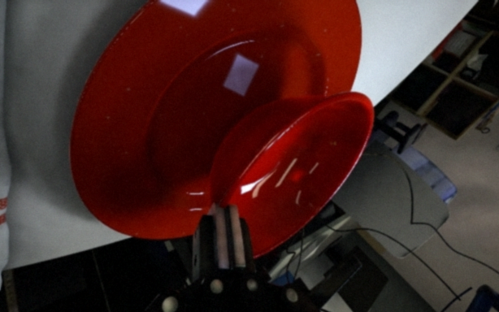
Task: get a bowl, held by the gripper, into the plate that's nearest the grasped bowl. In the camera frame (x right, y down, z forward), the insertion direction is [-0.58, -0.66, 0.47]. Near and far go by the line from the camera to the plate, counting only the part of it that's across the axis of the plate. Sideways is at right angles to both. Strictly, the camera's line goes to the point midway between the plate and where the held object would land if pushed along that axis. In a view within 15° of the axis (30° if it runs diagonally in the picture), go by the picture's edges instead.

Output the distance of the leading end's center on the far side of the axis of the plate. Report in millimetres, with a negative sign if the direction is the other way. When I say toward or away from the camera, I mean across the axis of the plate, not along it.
9.9

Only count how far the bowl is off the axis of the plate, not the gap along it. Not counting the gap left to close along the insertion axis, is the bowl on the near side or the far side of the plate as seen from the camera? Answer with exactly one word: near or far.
far

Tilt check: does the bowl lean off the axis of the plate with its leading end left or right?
Left

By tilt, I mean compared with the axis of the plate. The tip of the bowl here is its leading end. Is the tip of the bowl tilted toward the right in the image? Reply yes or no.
no

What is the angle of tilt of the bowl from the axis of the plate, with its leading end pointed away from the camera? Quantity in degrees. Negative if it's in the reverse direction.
3.7
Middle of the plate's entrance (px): [251, 144]
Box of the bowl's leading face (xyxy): [212, 101, 298, 192]
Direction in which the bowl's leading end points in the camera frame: [-0.61, -0.59, 0.53]
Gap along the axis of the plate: 4.9 mm
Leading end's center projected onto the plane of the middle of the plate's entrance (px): [256, 148]
